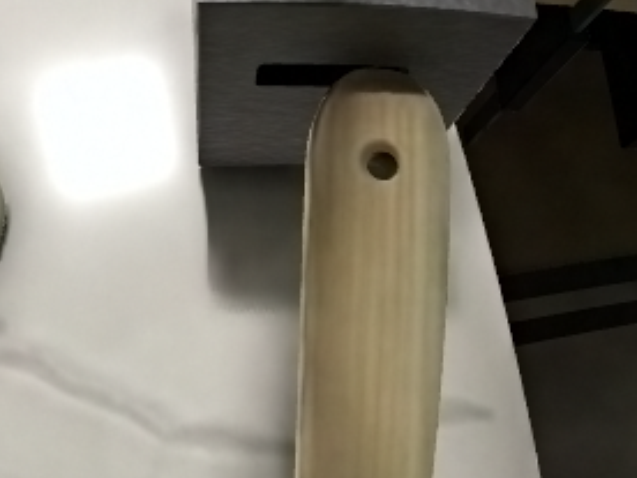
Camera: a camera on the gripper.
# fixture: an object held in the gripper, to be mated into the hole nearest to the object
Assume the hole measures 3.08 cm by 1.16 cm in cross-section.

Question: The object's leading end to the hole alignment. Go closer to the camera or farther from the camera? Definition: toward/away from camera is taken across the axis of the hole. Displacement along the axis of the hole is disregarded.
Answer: Farther

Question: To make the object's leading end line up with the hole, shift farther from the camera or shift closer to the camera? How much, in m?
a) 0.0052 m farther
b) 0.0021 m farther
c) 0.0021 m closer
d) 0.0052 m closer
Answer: a

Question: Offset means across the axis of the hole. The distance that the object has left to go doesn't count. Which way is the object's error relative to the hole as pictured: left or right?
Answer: Right

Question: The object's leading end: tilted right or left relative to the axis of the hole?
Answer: Right

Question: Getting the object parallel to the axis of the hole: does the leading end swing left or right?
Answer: Left

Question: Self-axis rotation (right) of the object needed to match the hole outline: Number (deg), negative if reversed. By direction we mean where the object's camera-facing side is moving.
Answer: -1

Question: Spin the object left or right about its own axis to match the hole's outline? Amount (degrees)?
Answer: Left, 1°

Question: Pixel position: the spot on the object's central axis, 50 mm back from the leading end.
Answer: (369, 316)

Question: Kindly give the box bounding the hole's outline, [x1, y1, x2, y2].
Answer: [254, 63, 411, 89]

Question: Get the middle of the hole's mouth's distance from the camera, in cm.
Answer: 18.6 cm

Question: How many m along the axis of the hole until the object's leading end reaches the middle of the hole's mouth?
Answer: 0.0025 m

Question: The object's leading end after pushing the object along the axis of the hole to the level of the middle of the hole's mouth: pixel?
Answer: (380, 63)
